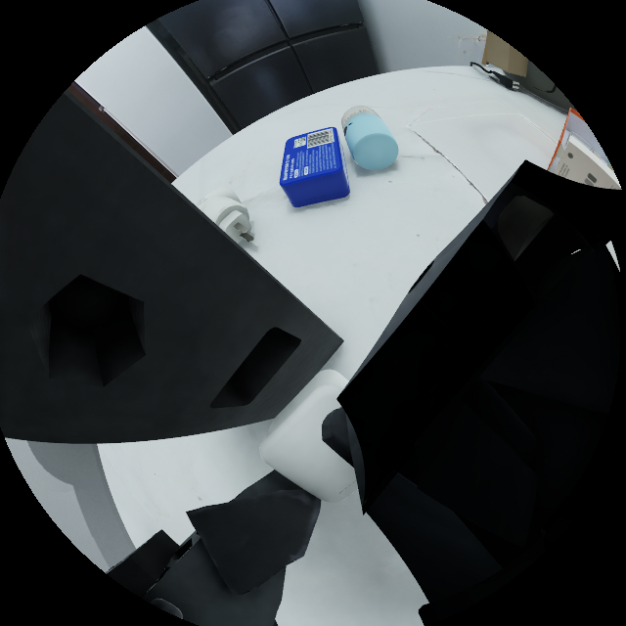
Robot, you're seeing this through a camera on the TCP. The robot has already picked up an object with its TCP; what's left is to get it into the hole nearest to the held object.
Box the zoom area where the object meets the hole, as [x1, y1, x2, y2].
[200, 270, 380, 450]
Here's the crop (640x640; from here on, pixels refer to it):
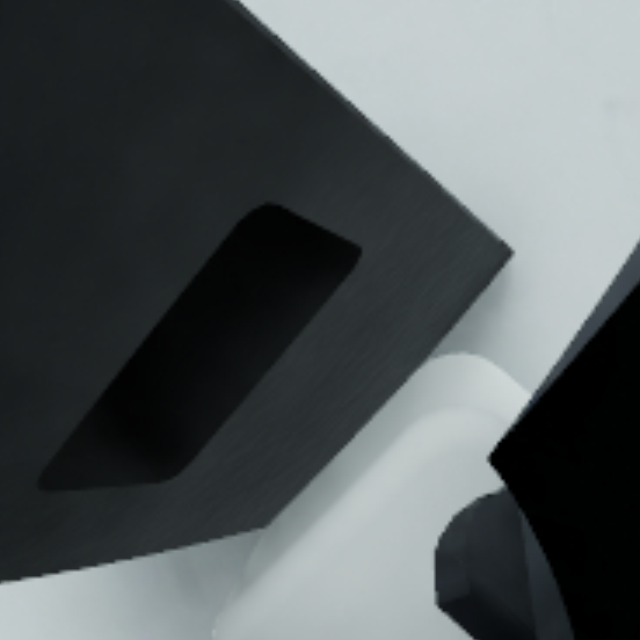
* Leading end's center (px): x=326, y=484
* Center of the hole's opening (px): x=207, y=366
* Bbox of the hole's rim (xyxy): [25, 195, 369, 493]
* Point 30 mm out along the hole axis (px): x=400, y=567
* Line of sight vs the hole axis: 65°
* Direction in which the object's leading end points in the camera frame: [-0.75, -0.66, 0.06]
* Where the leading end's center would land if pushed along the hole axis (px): x=214, y=364
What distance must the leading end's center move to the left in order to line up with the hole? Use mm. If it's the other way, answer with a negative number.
0.7
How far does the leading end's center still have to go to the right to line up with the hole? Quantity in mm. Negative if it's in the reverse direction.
-0.7
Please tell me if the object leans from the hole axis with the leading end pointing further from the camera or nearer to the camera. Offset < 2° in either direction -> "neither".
Nearer
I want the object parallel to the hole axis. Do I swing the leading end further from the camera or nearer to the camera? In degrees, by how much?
Further, 21°
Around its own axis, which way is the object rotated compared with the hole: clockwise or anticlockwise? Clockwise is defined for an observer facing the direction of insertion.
Anticlockwise
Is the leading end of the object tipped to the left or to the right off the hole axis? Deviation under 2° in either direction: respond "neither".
Left
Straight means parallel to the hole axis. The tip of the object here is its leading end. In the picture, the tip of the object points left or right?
left
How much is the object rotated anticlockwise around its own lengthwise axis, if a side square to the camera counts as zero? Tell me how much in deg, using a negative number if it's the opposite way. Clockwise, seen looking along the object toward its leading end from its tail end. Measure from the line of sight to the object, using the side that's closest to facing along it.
22
